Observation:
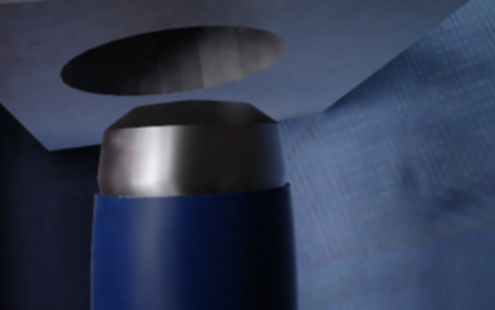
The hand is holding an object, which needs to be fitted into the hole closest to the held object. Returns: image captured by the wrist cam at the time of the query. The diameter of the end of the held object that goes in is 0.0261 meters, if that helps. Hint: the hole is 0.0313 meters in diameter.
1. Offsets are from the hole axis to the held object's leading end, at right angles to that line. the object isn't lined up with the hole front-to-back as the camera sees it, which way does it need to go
forward, toward the camera

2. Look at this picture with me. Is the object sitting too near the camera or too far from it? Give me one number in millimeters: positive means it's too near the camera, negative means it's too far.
-2 mm

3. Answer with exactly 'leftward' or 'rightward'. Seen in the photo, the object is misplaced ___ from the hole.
rightward

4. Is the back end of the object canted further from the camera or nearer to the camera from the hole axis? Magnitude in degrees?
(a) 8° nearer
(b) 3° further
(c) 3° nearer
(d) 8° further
d

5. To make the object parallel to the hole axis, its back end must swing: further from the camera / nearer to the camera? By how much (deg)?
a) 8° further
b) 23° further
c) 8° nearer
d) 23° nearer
c

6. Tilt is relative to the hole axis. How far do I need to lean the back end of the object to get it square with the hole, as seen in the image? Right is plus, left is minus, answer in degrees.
6°

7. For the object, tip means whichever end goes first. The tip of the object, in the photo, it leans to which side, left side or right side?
right
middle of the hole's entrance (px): (177, 66)
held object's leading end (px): (192, 99)
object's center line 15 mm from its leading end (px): (194, 210)
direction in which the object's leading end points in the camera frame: [-0.04, -0.98, 0.21]
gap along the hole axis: 5 mm
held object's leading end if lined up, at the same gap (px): (181, 98)
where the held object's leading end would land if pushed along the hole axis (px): (188, 67)
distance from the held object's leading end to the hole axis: 2 mm
